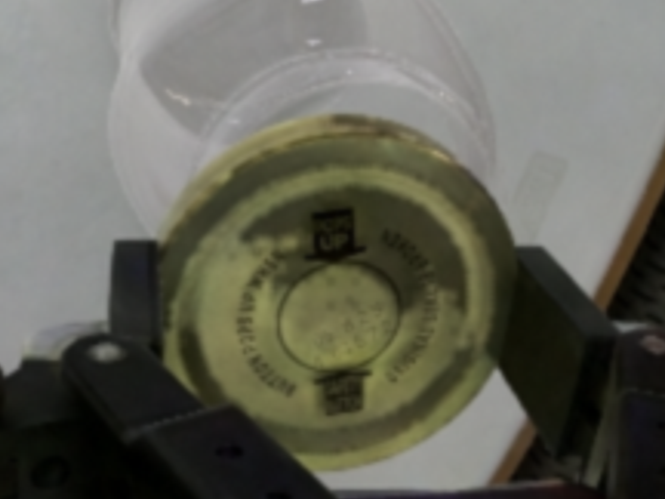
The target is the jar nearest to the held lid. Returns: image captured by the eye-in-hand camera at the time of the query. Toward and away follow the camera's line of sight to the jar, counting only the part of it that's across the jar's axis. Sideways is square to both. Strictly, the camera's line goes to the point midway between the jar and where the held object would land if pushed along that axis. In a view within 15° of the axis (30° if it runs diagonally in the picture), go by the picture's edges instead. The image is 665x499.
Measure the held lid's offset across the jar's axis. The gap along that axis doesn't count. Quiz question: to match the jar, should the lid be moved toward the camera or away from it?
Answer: Toward it
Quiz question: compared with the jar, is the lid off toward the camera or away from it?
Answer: Away from it
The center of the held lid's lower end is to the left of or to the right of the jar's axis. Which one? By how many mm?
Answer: 9 mm left
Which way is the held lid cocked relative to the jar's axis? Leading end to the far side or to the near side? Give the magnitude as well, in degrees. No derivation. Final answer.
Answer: 4 deg to the far side
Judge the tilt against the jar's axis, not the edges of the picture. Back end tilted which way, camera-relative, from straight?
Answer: Toward the camera.
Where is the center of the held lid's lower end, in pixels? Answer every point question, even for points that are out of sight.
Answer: (327, 290)
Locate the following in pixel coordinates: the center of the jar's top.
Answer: (356, 230)
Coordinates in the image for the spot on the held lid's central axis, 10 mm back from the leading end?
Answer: (337, 317)
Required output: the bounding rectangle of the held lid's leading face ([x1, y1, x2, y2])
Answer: [143, 113, 500, 441]
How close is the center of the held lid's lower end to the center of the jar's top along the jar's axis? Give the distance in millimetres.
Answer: 6 mm
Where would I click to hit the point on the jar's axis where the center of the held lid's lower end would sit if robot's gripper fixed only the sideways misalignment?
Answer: (364, 246)
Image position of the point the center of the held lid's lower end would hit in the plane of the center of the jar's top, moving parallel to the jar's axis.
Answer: (320, 273)
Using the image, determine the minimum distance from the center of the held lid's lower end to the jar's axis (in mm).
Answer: 10
